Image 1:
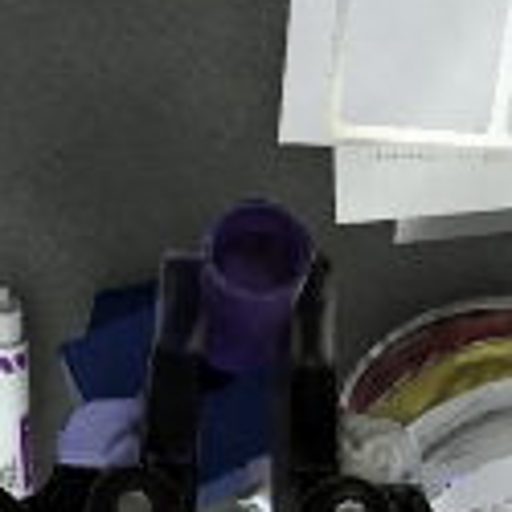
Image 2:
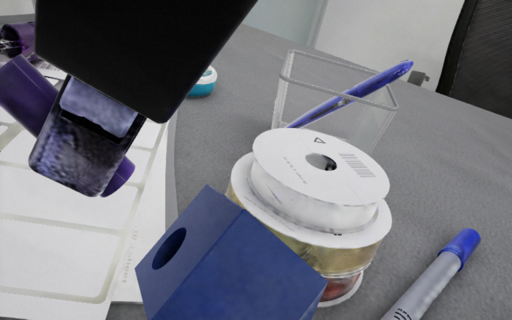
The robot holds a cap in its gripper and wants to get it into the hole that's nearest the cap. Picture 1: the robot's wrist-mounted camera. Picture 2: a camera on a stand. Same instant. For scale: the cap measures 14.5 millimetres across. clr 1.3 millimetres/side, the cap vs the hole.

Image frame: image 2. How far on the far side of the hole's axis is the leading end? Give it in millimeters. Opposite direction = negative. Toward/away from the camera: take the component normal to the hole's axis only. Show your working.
Image 2: leading end at (118, 181), hole at (169, 248)
Image 1: leading end at (237, 334), hole at (204, 355)
Let g be the gap along the axis, d the offset away from image 2's camera, and s the offset downward in image 2
s ≈ -7.1 mm
In image 2 it looks 26.0 mm out along the axis: 0.95 g + 0.33 d + 0.01 s = 26.0
In image 1 it looks 5.0 mm across the axis (right is positive): 0.69 d - 0.72 s = 5.0
Solving: g = 27.5 mm, d = -0.2 mm
Answer: -0.2

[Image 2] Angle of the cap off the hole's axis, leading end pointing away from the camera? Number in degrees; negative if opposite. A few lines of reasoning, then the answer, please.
If it were straight, the cap would be seen about 82° from end-on
It's seen about 75° from end-on
Its back end leans 82 - 75 = 7° closer to the camera, so its leading end points farther from the camera
Answer: +7

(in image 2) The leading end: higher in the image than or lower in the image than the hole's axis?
Higher

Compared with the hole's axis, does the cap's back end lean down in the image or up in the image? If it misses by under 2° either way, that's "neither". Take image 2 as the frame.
Up
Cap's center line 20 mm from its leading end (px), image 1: (244, 303)
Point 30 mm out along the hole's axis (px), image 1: (217, 298)
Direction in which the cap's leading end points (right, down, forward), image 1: [-0.05, 0.40, 0.91]
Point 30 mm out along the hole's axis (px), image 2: (97, 193)
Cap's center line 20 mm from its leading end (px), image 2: (70, 136)
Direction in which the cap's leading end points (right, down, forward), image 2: [0.57, 0.69, 0.43]
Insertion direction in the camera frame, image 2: [0.68, 0.64, 0.35]
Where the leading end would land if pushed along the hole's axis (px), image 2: (182, 231)
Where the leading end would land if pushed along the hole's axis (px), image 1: (221, 382)
